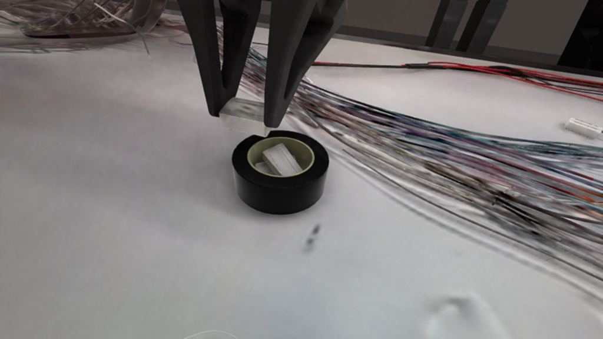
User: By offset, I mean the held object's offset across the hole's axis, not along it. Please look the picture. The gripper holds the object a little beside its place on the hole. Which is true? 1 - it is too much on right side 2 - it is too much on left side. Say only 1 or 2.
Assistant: 2
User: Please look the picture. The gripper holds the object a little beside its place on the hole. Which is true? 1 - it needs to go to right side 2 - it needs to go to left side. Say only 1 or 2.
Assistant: 1
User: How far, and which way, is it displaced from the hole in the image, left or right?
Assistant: 17.9 mm left
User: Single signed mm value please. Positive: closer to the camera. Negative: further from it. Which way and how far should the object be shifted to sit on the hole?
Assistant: 3.2
